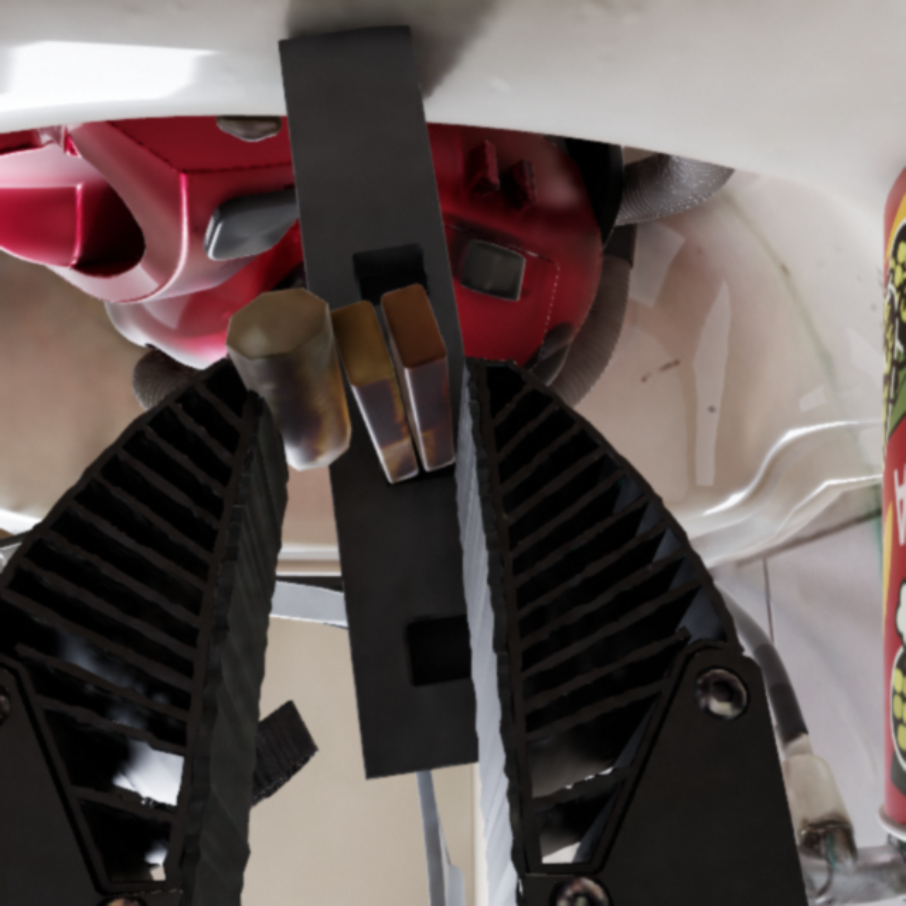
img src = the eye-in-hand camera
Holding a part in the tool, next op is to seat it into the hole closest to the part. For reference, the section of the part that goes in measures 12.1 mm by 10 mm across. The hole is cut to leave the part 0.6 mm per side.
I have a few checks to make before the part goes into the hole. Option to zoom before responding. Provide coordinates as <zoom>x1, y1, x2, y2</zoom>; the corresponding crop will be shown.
<zoom>350, 330, 540, 520</zoom>
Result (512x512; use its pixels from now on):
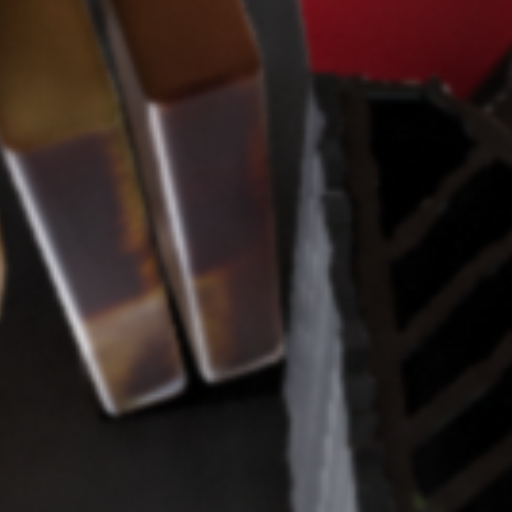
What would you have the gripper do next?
Roll the part 10° clockwise, as seen from its tail end. Then push it straight in.
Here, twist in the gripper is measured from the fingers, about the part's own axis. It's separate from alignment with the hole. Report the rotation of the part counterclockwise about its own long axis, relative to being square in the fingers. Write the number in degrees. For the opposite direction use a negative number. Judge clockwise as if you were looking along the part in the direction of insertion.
+18
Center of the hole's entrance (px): (179, 324)
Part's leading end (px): (173, 319)
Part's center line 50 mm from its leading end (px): (110, 33)
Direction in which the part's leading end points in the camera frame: [0.01, 0.25, 0.97]
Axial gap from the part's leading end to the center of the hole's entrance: 1.6 mm
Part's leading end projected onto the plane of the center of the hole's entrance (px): (175, 326)
